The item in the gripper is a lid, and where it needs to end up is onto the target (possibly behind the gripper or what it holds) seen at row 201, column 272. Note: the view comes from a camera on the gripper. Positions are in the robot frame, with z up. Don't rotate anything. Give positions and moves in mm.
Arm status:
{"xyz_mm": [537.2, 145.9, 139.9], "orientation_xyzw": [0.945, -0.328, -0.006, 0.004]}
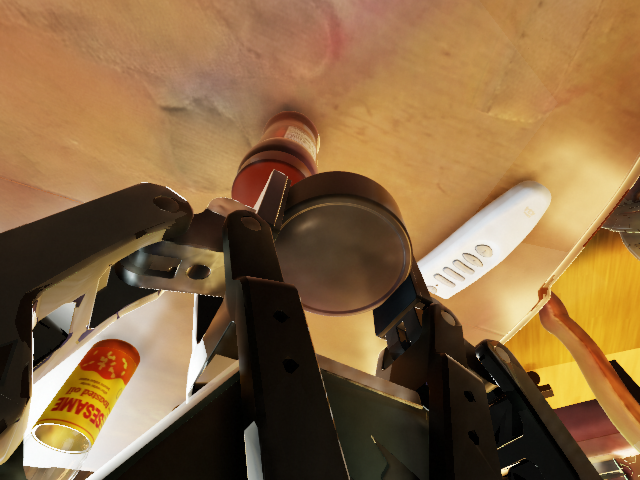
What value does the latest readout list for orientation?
[0.945, -0.328, -0.006, 0.004]

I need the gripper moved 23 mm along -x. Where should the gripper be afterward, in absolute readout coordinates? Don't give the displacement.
[514.2, 145.9, 139.9]

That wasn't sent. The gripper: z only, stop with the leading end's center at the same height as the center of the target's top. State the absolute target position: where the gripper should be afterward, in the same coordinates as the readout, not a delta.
[537.2, 145.9, 101.6]
